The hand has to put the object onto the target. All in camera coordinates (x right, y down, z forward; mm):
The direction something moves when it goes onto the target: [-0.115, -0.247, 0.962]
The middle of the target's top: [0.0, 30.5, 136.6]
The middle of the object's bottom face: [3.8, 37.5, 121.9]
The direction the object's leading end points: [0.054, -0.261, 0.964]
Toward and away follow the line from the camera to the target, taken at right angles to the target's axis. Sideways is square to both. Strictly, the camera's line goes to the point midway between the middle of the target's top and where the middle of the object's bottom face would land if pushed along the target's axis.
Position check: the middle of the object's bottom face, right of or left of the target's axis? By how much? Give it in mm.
Right, 1.2 mm
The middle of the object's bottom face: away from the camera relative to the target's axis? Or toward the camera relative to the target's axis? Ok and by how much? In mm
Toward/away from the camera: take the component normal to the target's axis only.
Away, 3.5 mm
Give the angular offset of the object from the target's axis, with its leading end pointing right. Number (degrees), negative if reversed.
10
